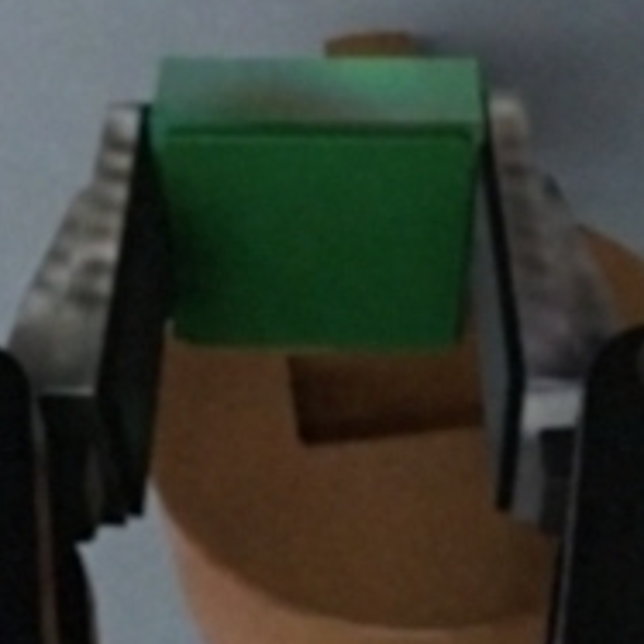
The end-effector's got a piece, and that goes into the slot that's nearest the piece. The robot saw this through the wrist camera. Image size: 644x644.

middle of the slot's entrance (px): [429, 384]
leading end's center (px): [317, 318]
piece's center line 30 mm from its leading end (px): [318, 108]
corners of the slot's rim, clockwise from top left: [285, 355], [556, 322], [580, 411], [292, 448]
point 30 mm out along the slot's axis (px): [424, 212]
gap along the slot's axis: 2.35 cm
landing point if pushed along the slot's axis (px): [332, 447]
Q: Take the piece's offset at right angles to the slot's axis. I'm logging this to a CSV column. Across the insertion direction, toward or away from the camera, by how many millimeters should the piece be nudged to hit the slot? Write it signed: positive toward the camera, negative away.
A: -9.0
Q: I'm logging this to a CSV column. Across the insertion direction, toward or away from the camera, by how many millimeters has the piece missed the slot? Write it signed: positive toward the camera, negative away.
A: 9.0
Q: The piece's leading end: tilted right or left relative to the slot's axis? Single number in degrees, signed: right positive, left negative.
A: -4
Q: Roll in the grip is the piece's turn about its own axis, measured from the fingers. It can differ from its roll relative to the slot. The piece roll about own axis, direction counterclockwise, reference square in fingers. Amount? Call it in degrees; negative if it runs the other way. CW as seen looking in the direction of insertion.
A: -1
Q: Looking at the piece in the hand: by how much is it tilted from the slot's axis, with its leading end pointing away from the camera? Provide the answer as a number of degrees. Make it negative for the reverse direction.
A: 1
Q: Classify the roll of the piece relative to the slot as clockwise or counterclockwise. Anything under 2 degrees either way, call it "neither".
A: clockwise
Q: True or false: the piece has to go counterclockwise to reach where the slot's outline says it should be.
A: True.
